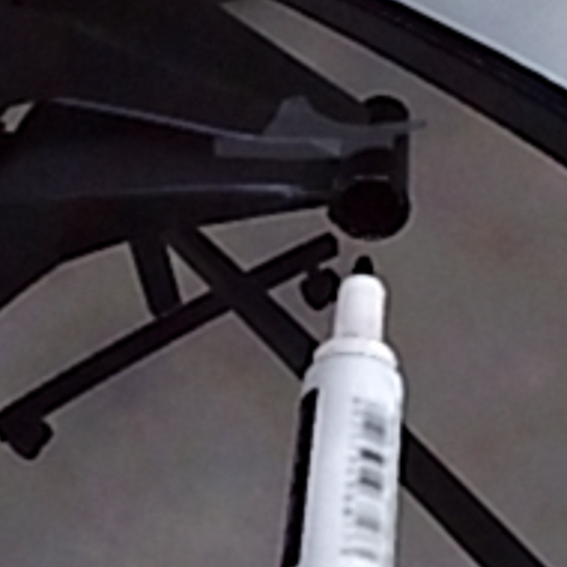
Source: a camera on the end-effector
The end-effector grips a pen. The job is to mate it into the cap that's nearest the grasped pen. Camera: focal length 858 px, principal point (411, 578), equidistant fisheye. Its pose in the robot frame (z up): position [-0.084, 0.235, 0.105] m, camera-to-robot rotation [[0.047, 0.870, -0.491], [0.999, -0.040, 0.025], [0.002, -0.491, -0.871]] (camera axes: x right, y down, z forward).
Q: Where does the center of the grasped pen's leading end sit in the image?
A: (364, 256)

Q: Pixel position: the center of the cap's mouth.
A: (369, 209)

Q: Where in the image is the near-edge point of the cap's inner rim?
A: (373, 181)

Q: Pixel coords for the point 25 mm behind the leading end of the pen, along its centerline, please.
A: (353, 373)

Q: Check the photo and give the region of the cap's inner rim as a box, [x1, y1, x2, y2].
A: [336, 180, 403, 235]

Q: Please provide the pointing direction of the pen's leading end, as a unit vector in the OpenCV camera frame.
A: [0.04, -0.92, 0.39]

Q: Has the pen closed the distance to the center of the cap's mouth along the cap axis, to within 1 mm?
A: No

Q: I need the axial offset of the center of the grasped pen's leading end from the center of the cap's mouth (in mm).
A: 10 mm

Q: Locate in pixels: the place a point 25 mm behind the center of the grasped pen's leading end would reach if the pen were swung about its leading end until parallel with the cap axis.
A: (352, 354)

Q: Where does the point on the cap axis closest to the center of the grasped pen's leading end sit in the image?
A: (365, 241)

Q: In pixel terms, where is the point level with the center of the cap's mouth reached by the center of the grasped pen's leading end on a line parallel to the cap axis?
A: (368, 223)

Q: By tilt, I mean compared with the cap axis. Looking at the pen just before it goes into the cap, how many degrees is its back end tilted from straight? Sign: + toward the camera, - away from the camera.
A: -10°

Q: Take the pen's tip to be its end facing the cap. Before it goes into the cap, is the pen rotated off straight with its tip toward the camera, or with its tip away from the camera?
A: It's rotated with its tip toward the camera.

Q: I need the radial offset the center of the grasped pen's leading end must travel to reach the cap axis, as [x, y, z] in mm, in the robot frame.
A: [-0.2, 0.2, 3.2]

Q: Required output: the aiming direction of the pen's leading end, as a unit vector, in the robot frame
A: [-0.99, 0.08, 0.11]

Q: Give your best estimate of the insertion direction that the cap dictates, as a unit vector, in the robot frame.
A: [-1.00, 0.08, -0.06]

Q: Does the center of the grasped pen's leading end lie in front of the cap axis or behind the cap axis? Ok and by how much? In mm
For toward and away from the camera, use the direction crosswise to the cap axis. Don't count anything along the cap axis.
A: Behind, 3 mm
